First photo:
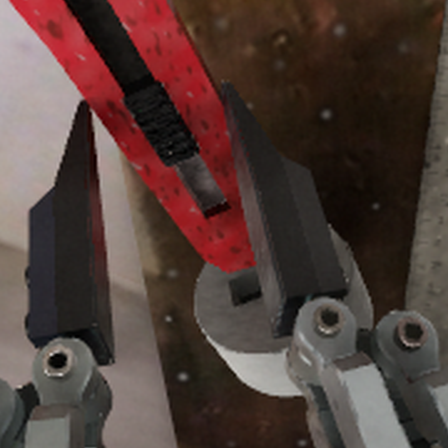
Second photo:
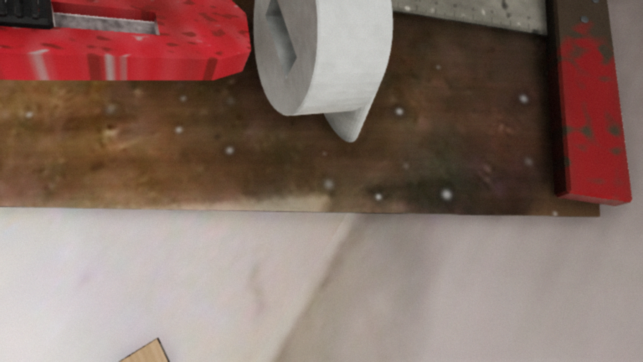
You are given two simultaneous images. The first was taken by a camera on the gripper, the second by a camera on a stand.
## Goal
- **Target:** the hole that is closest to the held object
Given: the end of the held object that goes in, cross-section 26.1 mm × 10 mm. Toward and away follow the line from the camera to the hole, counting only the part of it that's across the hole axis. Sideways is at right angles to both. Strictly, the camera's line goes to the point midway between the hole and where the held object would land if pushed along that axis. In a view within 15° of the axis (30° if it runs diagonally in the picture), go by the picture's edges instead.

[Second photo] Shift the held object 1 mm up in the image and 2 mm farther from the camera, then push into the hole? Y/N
No. That move goes the wrong way. Tilt the held object's tail end 3° down in the image, pivoting on its leading end. Shift the held object 1 mm up in the image and 2 mm closer to the camera. Then push it straight in.
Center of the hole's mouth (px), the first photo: (269, 279)
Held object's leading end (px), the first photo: (256, 253)
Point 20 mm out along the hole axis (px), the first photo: (246, 241)
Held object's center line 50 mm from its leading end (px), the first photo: (193, 146)
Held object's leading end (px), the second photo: (245, 36)
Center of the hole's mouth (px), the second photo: (280, 35)
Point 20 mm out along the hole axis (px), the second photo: (222, 33)
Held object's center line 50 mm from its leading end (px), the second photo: (64, 21)
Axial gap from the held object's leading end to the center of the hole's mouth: 12 mm
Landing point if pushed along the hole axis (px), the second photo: (278, 37)
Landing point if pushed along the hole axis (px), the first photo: (269, 274)
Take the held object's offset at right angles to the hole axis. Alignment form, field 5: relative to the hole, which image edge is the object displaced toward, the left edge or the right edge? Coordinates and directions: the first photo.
Right edge
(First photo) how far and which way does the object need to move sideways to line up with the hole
1 mm left
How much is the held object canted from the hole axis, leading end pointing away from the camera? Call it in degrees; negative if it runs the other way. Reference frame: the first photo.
3
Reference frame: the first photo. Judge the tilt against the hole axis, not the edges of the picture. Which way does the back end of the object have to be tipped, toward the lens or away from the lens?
Away from the lens
